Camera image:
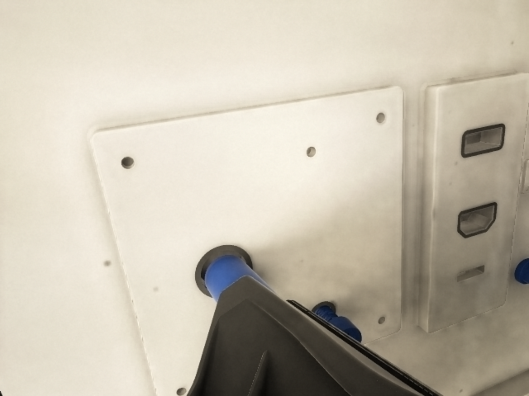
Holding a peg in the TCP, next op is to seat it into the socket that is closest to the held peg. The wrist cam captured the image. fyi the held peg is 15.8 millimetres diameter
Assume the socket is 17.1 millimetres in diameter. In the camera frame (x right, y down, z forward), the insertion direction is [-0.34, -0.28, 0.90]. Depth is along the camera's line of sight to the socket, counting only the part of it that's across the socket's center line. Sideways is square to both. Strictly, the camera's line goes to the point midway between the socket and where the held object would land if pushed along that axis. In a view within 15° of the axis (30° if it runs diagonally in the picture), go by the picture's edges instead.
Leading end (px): (226, 275)
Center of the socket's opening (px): (224, 272)
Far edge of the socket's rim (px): (234, 290)
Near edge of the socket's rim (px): (214, 253)
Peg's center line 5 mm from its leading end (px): (230, 281)
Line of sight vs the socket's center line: 31°
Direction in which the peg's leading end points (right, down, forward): [-0.39, -0.19, 0.90]
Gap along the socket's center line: 2.3 mm
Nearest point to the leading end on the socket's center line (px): (226, 275)
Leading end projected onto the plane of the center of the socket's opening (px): (224, 272)
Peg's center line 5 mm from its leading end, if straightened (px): (229, 282)
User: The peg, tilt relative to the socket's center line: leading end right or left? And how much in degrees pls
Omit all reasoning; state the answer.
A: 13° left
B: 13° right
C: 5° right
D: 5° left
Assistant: D
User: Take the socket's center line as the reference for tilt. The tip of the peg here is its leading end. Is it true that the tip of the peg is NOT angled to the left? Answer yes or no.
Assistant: no
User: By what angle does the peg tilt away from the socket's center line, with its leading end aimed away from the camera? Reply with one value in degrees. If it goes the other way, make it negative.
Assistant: 3
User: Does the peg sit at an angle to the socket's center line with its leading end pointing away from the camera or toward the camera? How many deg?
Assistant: Away, 3°
